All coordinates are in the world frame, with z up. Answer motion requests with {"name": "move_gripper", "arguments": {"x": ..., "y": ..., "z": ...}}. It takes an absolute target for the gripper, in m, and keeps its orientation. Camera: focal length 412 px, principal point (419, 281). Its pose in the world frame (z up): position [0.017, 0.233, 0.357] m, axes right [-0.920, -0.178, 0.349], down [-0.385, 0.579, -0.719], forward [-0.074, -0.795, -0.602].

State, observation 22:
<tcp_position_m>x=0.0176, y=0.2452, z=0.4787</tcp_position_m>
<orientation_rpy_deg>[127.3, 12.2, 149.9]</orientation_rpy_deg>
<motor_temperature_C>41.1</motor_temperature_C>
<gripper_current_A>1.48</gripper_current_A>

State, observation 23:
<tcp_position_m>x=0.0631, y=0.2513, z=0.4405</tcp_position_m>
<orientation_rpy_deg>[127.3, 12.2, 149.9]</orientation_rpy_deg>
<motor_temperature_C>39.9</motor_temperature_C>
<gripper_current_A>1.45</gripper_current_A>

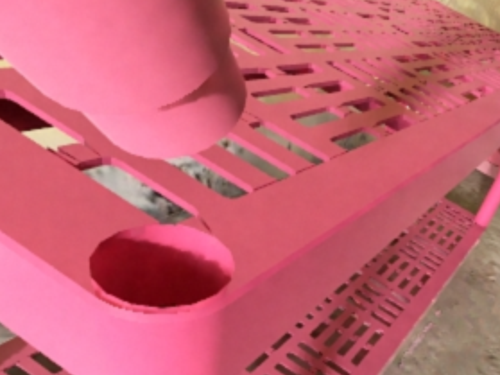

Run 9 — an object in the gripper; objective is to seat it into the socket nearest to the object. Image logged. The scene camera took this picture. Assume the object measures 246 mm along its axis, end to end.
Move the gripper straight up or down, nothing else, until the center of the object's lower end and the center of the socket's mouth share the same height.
{"name": "move_gripper", "arguments": {"x": 0.0631, "y": 0.2513, "z": 0.4097}}
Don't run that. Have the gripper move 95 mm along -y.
{"name": "move_gripper", "arguments": {"x": 0.0631, "y": 0.1563, "z": 0.4405}}
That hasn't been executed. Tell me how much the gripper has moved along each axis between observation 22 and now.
x=0.0455, y=0.0061, z=-0.0382
